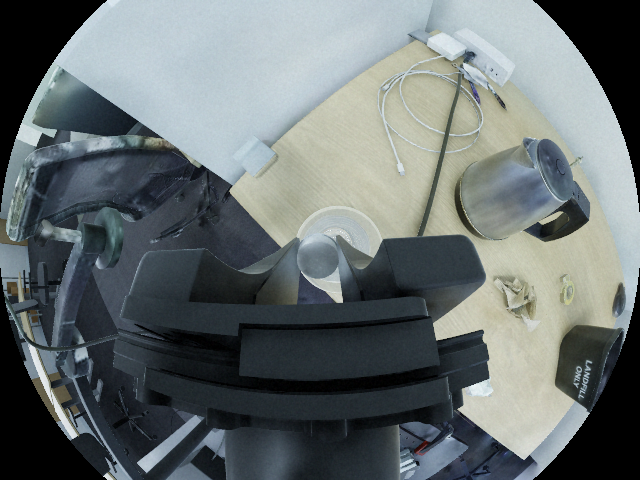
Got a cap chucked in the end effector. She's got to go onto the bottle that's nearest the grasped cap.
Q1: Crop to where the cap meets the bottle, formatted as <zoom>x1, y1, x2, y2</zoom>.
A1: <zoom>270, 210, 370, 310</zoom>
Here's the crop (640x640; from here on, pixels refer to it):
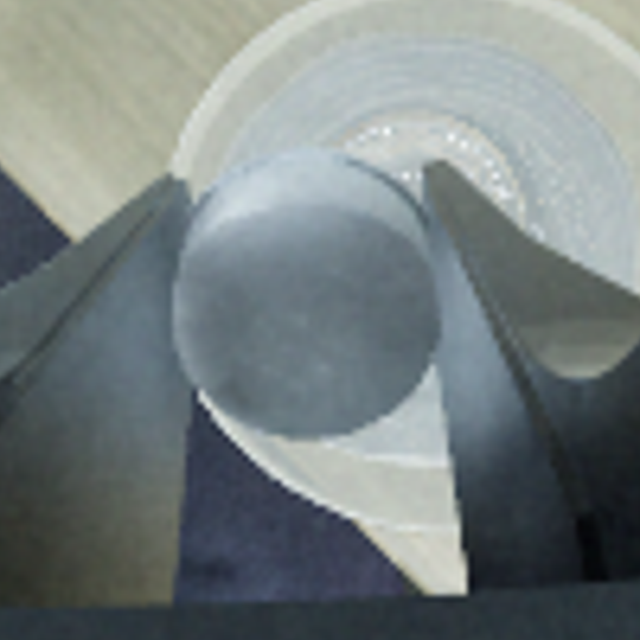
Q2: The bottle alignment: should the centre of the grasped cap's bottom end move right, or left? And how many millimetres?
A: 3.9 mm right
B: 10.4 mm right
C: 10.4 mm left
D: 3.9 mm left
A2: B
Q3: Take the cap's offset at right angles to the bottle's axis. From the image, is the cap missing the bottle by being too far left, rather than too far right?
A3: Yes
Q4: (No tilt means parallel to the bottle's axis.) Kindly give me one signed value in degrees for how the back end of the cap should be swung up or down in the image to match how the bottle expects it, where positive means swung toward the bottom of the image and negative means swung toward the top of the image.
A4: -25°
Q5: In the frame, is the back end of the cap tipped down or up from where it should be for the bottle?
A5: down
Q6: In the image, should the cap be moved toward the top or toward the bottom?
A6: Top
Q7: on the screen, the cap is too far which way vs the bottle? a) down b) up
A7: a
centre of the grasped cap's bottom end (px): (308, 277)
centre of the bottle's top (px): (411, 222)
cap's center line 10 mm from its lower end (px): (305, 317)
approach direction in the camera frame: [0.11, 0.09, 0.99]
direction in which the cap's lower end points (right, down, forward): [0.02, -0.35, 0.94]
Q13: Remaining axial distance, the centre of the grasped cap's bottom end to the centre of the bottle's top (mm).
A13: Unclear from nearly end-on: roughly 2 to 18 mm. A look from the side would settle it.
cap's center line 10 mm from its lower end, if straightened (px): (296, 273)
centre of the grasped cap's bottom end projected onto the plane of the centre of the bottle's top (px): (317, 279)
